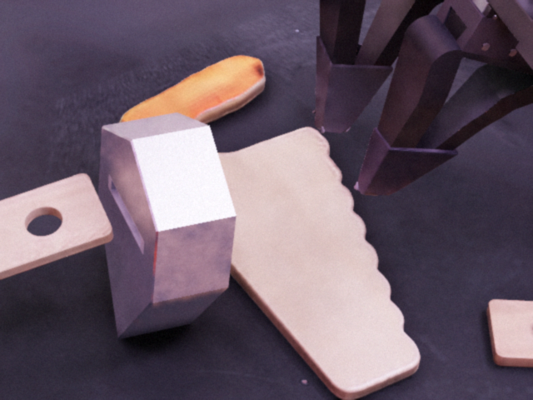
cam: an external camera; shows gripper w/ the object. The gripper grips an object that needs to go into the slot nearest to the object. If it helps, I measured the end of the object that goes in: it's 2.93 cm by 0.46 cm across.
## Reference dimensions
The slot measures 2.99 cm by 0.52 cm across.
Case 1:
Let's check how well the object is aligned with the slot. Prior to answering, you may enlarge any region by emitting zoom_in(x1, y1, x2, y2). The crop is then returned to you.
zoom_in(0, 110, 190, 300)
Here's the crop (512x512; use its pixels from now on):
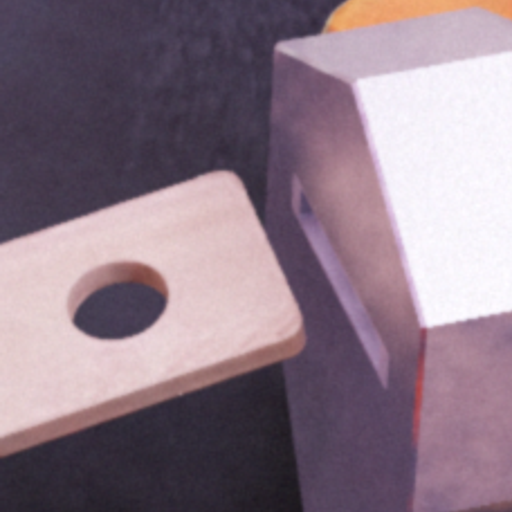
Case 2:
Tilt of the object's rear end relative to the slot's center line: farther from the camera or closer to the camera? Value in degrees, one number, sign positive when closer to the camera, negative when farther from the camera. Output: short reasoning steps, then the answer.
If it were straight, the object would be seen about 75° from end-on
It's seen about 83° from end-on
Its rear end leans 83 - 75 = 8° farther from the camera, so its leading end points closer to the camera
=> -8
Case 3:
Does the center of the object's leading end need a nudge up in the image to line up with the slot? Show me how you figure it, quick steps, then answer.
Leading end at (273, 256), slot at (339, 279)
Gap along the axis ≈ 6.0 mm
Pushed straight in, it lands at (319, 247)
Its miss has a component of 35.1 px up in the image
Scale that way ≈ 8.08 px/mm
Offset = 35.1 / 8.08 = 4.3 mm
=> No
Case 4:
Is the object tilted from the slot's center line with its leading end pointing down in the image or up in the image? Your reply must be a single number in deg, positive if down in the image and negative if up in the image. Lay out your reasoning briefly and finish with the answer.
Leading end at (273, 256)
30 mm back along its center line: (43, 336)
If it were straight, that would be at (40, 301)
The difference has a component of 34.2 px down in the image
At about 8.16 px/mm, that's 34.2 / 8.16 = 4.2 mm
Its rear end leans asin(4.2 / 30) = 8° that way, so its leading end points up in the image
=> -8
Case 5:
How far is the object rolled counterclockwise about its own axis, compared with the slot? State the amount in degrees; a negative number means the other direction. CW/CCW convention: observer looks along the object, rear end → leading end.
-5
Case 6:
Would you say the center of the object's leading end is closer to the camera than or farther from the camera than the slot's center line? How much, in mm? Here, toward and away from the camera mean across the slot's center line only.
Farther, 6.0 mm
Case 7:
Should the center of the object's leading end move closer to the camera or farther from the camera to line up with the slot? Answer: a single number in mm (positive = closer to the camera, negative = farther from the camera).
6.0
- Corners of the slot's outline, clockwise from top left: (300, 187), (380, 342), (378, 373), (299, 218)
